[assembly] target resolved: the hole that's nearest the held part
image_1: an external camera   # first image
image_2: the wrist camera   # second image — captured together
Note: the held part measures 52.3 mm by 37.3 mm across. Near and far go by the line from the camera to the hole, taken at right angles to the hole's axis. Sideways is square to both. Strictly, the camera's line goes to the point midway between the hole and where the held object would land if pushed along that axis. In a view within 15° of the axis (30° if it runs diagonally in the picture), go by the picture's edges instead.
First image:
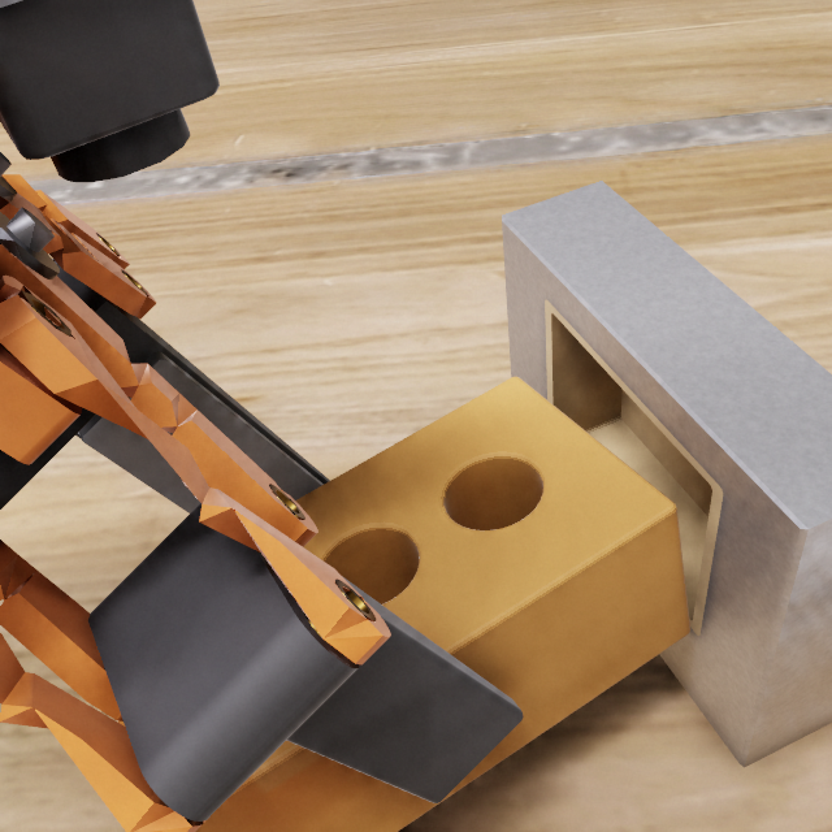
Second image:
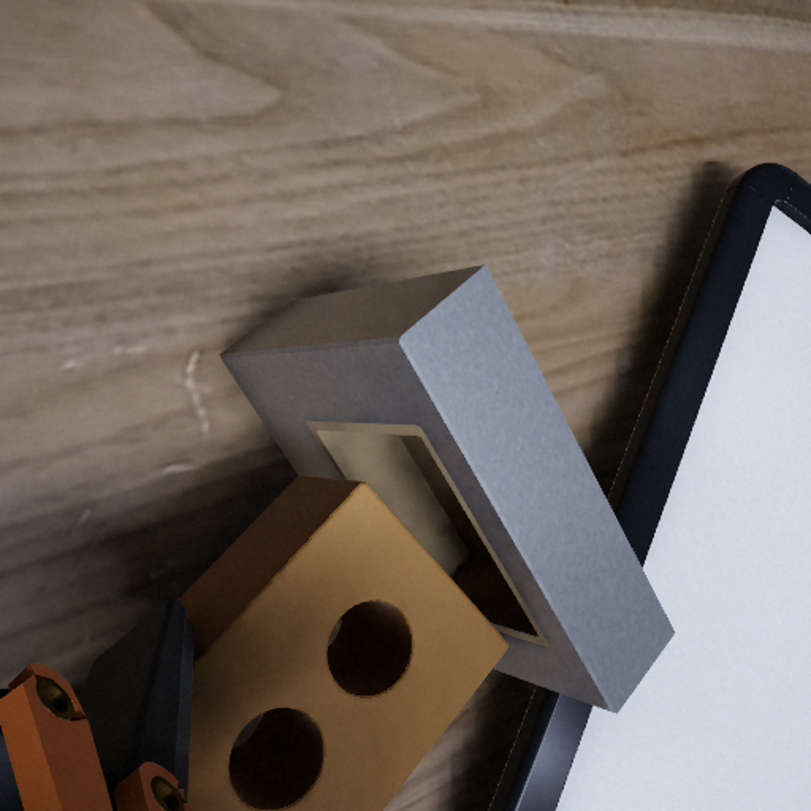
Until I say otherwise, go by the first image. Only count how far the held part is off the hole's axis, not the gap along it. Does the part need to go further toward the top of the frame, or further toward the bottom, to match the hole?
Further toward the top

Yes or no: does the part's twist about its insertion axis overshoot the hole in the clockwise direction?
No

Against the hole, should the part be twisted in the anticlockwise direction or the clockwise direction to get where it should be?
clockwise

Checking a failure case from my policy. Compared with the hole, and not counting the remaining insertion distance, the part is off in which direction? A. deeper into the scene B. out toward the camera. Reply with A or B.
A

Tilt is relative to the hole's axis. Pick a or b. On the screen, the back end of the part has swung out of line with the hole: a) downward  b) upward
a

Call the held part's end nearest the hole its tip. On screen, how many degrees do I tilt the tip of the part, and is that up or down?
8°, down
